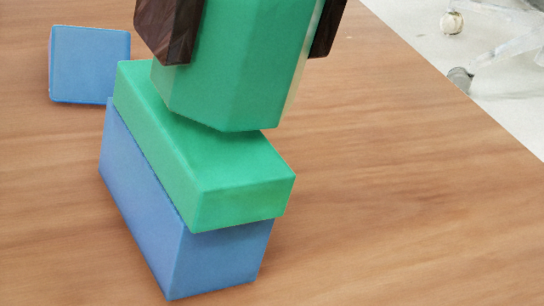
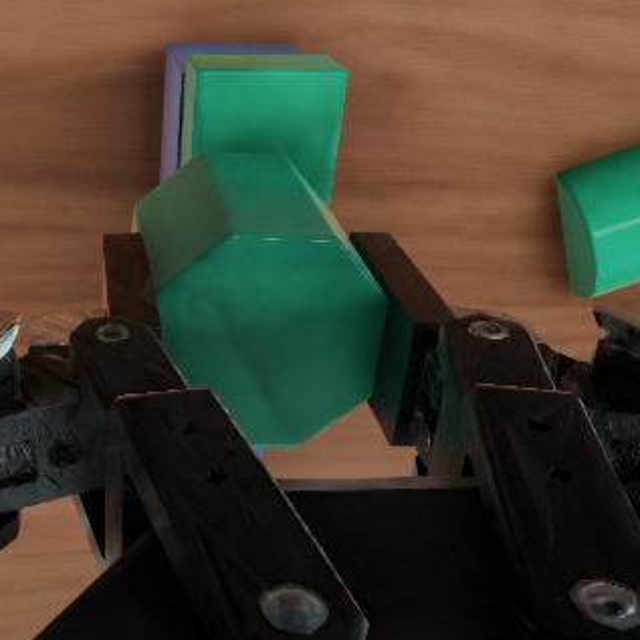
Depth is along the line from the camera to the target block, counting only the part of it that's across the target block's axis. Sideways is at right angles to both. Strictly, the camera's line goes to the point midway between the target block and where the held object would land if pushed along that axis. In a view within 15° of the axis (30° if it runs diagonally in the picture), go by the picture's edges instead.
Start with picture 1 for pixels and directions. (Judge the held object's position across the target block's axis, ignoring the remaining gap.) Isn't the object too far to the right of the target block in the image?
Yes
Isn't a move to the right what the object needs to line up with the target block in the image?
No
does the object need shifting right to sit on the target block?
no
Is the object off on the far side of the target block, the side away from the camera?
Yes
